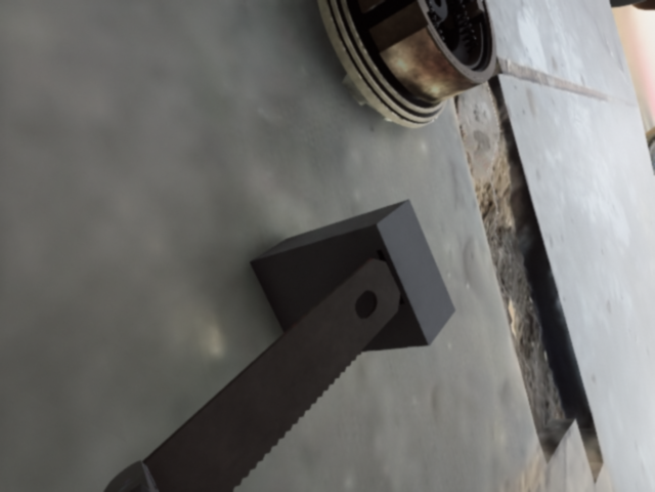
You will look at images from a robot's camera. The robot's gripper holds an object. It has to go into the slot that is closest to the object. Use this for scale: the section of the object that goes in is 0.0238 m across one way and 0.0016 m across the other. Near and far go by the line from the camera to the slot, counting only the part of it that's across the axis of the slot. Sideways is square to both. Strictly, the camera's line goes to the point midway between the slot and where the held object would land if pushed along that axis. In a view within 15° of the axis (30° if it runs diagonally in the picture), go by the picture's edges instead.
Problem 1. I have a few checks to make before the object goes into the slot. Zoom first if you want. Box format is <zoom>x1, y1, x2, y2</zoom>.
<zoom>210, 140, 530, 460</zoom>
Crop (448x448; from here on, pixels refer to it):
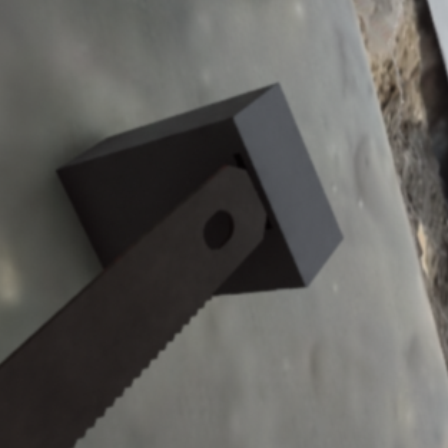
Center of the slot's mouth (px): (253, 191)
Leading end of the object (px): (254, 192)
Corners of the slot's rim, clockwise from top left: (232, 154), (239, 152), (272, 228), (265, 229)
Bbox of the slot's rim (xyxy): [232, 152, 272, 229]
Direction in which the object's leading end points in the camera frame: [0.63, -0.51, 0.58]
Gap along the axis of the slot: 13.8 mm
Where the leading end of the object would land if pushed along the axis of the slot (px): (276, 170)
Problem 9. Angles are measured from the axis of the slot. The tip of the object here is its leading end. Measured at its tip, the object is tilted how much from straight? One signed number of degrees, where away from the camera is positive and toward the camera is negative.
-12.5°
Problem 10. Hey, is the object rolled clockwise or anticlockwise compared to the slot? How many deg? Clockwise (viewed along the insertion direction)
Clockwise, 3.8°
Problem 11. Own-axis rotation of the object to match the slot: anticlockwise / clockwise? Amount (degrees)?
Anticlockwise, 3.8°
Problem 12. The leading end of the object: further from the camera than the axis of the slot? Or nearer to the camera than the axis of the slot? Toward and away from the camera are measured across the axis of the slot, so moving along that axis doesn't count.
Nearer
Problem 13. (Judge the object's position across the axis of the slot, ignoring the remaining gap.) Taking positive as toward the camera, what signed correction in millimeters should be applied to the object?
-11.3 mm
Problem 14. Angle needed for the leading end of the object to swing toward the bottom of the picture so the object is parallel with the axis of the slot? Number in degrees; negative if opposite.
0.6
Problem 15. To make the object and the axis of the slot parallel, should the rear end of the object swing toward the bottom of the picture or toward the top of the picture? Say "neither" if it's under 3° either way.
neither
